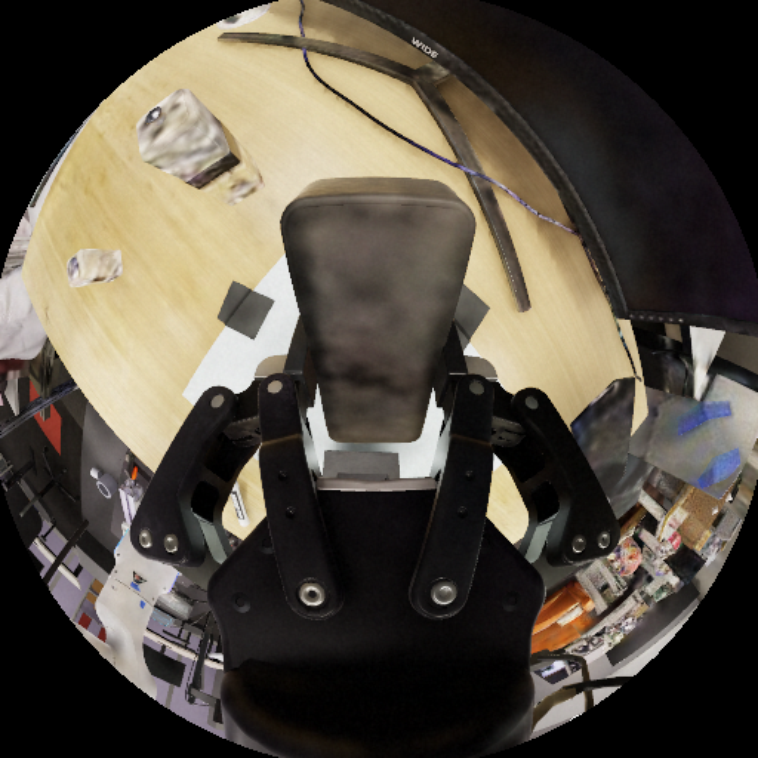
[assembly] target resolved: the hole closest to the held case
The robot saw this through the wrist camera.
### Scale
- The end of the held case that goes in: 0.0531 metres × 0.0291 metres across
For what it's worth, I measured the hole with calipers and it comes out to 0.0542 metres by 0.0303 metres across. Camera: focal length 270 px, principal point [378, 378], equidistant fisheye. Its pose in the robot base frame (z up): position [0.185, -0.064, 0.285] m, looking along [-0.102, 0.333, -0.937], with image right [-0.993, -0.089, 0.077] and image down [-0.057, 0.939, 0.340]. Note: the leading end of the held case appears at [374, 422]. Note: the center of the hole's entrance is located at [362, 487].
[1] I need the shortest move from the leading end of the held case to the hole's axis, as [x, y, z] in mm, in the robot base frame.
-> [-0.6, -0.5, -0.8]

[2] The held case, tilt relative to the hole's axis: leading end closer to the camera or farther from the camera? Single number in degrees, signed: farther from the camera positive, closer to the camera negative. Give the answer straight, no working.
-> +2

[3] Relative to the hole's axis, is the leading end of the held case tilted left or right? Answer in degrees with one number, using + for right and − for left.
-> +5

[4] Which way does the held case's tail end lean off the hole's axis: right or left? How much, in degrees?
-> Left, 5°

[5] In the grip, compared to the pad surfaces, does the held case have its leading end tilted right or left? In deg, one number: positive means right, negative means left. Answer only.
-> 0

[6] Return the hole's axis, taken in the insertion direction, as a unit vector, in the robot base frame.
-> [-0.01, 0.87, -0.50]

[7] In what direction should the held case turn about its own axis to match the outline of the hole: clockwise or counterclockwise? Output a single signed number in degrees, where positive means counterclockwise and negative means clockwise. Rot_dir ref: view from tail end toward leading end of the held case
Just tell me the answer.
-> +1

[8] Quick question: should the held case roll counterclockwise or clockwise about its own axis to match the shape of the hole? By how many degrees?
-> Counterclockwise, 1°

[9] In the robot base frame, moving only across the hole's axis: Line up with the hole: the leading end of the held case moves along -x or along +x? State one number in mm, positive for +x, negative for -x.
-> -1

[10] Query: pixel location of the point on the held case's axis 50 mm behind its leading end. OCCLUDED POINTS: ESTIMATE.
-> [375, 366]

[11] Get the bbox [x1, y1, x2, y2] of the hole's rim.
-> [335, 472, 389, 501]

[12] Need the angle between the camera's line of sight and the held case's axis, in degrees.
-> 30°

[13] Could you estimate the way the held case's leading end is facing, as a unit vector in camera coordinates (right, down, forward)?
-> [-0.02, 0.64, 0.77]

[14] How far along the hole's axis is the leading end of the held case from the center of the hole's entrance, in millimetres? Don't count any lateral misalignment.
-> Hard to tell from this far: about 123 to 152 mm. A closer look would help.

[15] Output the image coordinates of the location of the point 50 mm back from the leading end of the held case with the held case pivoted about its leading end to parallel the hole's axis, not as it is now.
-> [385, 365]

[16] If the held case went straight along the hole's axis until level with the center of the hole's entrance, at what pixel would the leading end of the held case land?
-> [362, 487]
